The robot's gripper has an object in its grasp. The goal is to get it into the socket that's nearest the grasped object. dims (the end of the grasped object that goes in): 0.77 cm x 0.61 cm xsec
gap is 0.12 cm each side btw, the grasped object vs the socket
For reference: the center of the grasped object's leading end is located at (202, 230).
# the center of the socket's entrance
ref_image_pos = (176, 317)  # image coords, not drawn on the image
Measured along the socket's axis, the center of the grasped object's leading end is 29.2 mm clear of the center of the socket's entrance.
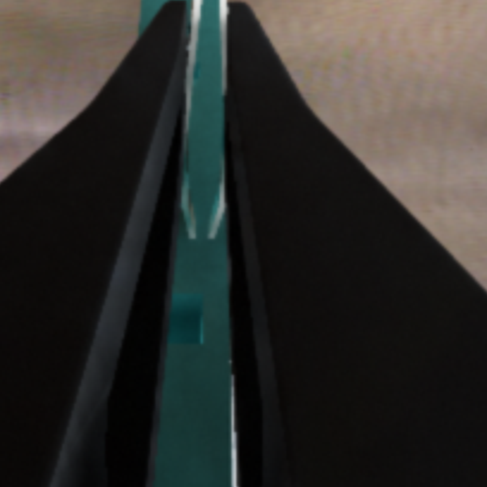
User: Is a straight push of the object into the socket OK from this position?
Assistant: No. Swing the object's tail end 11° toward the viewer, pivoting on its leading end. Move the object 4.1 mm to the left and 1.8 mm toward the viewer. Then guide it straight in.

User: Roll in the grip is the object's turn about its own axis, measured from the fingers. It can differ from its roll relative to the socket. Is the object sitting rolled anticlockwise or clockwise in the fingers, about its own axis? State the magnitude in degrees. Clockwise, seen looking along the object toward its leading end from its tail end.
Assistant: Anticlockwise, 1°

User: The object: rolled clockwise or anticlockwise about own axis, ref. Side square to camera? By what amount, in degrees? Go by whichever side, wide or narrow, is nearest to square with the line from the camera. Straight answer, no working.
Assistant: Anticlockwise, 1°

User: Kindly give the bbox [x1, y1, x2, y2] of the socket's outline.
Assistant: [147, 292, 203, 344]

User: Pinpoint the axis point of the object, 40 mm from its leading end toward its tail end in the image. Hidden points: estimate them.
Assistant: (207, 44)

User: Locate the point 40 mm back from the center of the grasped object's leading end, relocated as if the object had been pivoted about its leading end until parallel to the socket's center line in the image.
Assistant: (210, 85)

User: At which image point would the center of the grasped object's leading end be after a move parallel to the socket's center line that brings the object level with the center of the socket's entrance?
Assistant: (198, 307)

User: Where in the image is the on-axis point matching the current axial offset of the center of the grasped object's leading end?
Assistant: (177, 241)
